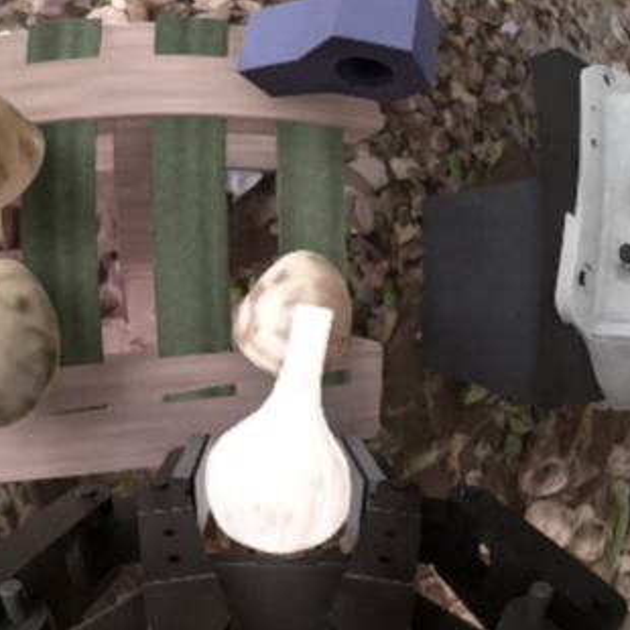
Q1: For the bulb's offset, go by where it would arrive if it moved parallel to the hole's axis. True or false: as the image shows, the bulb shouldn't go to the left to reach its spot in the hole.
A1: True
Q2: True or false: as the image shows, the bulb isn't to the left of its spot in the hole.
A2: False
